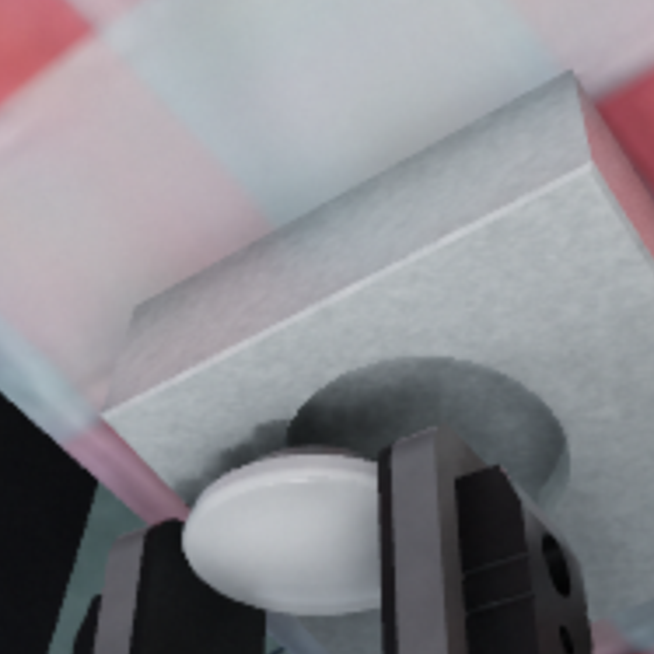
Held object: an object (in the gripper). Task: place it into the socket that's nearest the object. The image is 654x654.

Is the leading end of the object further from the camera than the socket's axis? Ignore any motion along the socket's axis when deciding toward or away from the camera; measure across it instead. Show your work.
Leading end at (317, 493), socket at (424, 470)
Gap along the axis ≈ 2.5 mm
Pushed straight in, it lands at (318, 478)
Its miss has a component of 13.1 px further from the camera
Scale that way ≈ 6.39 px/mm
Offset = 13.1 / 6.39 = 2.1 mm
Answer: yes
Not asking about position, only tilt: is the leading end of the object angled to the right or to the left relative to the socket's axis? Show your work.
Leading end at (317, 493)
10 mm back along its center line: (315, 571)
If it were straight, that would be at (311, 558)
The difference has a component of 4.7 px to the right
At about 9.13 px/mm, that's 4.7 / 9.13 = 0.5 mm
Its back end leans asin(0.5 / 10) = 3° that way, so its leading end points to the left
Answer: left
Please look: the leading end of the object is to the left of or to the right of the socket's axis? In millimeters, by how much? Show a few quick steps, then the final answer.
Leading end at (317, 493), socket at (424, 470)
Gap along the axis ≈ 2.5 mm
Pushed straight in, it lands at (318, 478)
Its miss has a component of 105.7 px to the left
Scale that way ≈ 8.6 px/mm
Offset = 105.7 / 8.6 = 12.3 mm
Answer: 12.3 mm left
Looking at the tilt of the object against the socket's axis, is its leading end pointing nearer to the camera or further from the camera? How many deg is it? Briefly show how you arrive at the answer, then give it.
If it were straight, the object would be seen about 44° from end-on
It's seen about 57° from end-on
Its back end leans 57 - 44 = 13° further from the camera, so its leading end points nearer to the camera
Answer: 13° nearer
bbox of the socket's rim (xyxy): [281, 356, 570, 572]
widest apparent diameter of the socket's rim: 289 px
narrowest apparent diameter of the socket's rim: 214 px
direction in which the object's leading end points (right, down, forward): [0.00, -0.73, 0.68]
